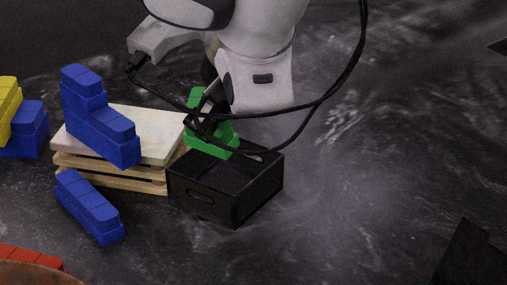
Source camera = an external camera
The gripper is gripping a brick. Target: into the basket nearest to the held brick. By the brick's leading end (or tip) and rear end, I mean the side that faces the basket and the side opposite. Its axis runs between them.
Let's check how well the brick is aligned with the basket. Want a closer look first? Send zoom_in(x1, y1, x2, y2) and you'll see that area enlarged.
zoom_in(70, 45, 310, 285)
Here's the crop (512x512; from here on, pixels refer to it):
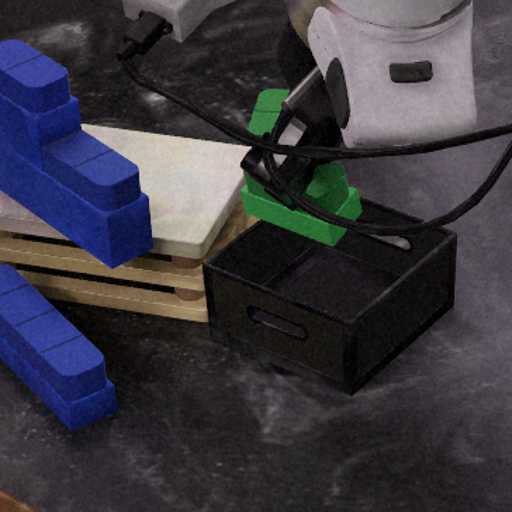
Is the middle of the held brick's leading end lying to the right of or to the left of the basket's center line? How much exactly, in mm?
15.1 mm left
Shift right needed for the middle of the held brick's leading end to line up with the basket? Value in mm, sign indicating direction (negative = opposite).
+15.1
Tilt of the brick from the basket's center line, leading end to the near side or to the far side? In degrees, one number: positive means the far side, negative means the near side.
+12
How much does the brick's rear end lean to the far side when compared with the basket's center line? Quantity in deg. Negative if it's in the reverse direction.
-12
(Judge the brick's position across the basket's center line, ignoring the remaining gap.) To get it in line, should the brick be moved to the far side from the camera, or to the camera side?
To the far side from the camera, 15.3 mm.
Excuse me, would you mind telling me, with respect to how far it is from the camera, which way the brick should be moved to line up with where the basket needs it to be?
Farther from the camera
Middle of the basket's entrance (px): (331, 248)
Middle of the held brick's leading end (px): (303, 212)
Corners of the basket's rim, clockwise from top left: (207, 263), (313, 181), (452, 232), (350, 321)
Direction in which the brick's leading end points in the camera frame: [0.14, 0.69, 0.71]
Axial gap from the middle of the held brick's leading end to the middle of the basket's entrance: 36.9 mm
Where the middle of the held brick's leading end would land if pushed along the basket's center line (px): (306, 264)
